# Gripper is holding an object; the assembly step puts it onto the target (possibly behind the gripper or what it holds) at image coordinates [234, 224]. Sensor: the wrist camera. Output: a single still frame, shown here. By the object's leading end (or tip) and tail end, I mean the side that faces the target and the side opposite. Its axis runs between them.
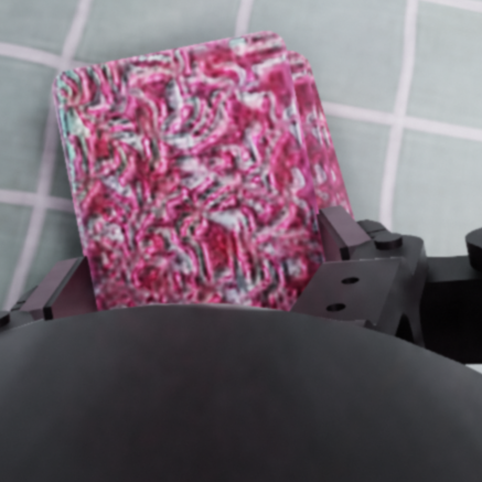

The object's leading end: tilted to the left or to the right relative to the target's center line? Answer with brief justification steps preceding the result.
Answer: Leading end at x=242, y=222
10 mm back along its center line: x=238, y=234
If it were straight, that would be at x=247, y=223
The difference has a component of 9.4 px to the left
At about 4.51 px/mm, that's 9.4 / 4.51 = 2.1 mm
Its tail end leans asin(2.1 / 10) = 12° that way, so its leading end points to the right
So: right
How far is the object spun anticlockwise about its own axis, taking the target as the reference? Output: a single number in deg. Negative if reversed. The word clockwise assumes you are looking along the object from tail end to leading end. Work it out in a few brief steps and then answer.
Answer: Across its leading end, its midline runs from x=169, y=234 to x=318, y=210
Matched to the target, that would run from x=169, y=235 to x=318, y=209
So it's rolled about 0°
So: 0
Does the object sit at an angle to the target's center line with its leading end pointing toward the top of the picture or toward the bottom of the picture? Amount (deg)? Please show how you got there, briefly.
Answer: Leading end at x=242, y=222
10 mm back along its center line: x=238, y=234
If it were straight, that would be at x=247, y=223
The difference has a component of 11.8 px toward the bottom of the picture
At about 4.69 px/mm, that's 11.8 / 4.69 = 2.5 mm
Its tail end leans asin(2.5 / 10) = 14° that way, so its leading end points toward the top of the picture
So: 14° up
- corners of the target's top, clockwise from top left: x=99, y=82, x=303, y=47, x=378, y=374, x=154, y=428
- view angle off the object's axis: 16°
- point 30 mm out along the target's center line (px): x=248, y=224
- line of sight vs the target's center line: 6°
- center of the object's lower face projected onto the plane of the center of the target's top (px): x=234, y=222
